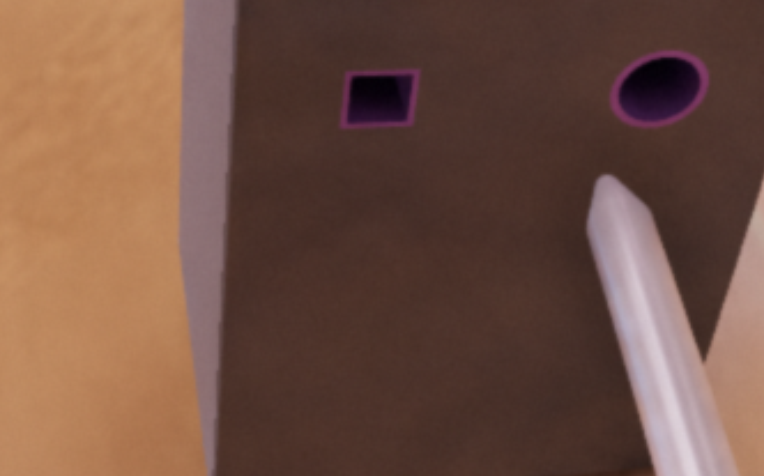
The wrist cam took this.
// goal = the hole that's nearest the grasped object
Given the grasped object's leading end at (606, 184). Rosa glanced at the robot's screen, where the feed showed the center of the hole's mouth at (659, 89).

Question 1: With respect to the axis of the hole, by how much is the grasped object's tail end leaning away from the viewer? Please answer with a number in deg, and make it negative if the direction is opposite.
-8

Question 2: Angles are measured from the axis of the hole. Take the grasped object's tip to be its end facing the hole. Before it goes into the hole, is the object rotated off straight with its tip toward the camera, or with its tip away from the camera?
It's rotated with its tip away from the camera.

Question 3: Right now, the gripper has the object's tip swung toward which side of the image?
Right

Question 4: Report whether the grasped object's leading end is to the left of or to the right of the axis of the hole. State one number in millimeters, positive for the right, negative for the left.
-5.9

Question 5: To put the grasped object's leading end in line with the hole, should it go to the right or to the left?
right

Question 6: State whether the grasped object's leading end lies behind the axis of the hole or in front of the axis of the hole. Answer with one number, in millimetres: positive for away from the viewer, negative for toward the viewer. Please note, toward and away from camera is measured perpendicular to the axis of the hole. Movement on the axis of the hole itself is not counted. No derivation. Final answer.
-4.2
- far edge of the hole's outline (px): (670, 118)
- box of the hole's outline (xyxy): [618, 57, 700, 121]
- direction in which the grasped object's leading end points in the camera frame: [-0.17, -0.60, 0.78]
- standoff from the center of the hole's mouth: 10.7 mm
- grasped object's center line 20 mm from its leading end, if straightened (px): (691, 414)
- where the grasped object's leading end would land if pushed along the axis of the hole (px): (568, 81)
